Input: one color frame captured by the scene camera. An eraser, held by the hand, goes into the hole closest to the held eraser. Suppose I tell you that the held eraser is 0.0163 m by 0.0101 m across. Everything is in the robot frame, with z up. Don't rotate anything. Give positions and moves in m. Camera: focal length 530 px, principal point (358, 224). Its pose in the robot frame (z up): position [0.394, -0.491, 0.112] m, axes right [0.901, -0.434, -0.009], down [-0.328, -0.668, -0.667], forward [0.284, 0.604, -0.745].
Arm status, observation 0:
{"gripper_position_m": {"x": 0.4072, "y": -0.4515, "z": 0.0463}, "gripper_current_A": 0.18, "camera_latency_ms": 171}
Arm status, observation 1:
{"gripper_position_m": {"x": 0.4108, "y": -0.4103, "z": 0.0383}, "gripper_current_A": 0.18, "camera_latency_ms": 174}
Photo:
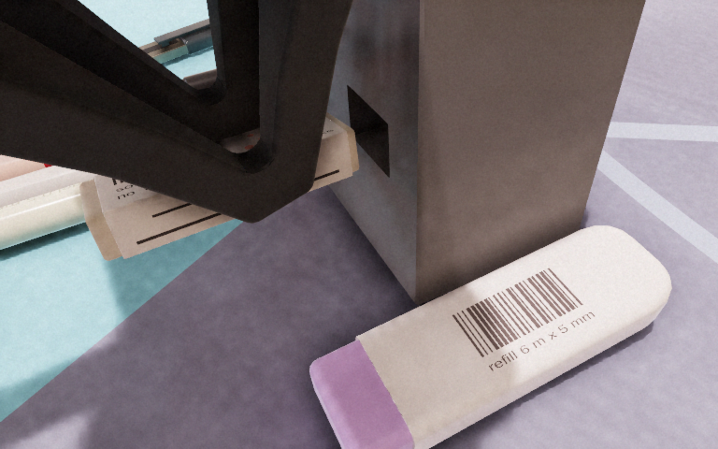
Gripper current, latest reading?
0.18 A
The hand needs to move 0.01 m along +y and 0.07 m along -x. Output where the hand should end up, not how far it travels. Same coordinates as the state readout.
{"x": 0.3408, "y": -0.4003, "z": 0.0383}
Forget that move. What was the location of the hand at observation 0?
{"x": 0.4072, "y": -0.4515, "z": 0.0463}
